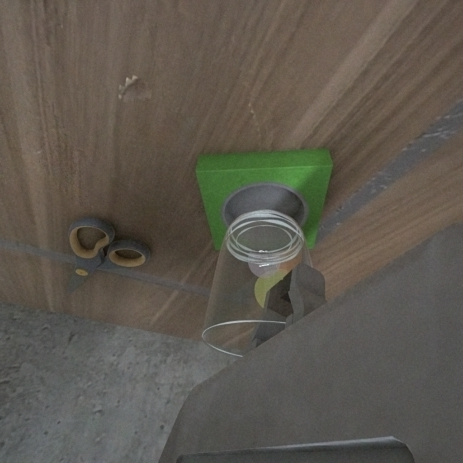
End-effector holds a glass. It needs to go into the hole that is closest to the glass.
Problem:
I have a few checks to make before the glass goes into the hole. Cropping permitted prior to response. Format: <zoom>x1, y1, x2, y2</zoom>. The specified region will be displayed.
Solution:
<zoom>160, 140, 410, 390</zoom>
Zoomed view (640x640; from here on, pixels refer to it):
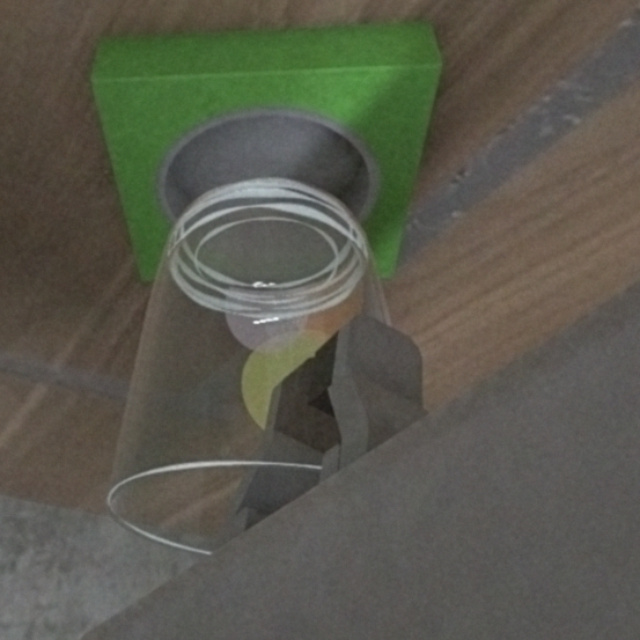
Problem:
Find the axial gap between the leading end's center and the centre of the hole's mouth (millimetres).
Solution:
10.1 mm
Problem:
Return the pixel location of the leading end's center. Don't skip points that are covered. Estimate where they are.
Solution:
x=265, y=233
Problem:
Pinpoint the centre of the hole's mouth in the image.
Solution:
x=265, y=192
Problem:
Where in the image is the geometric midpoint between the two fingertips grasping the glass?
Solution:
x=344, y=357
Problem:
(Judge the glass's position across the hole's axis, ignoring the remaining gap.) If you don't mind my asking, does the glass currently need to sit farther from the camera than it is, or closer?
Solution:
closer
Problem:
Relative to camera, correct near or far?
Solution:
Near
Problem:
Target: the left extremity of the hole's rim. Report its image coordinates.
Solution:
x=165, y=195
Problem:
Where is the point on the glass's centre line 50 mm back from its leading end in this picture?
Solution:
x=265, y=373
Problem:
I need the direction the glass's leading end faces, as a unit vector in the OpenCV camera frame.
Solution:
[0.08, -0.78, 0.62]
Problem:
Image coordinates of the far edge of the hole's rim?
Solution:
x=267, y=254
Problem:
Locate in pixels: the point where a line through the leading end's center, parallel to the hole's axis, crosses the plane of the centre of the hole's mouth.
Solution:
x=265, y=210
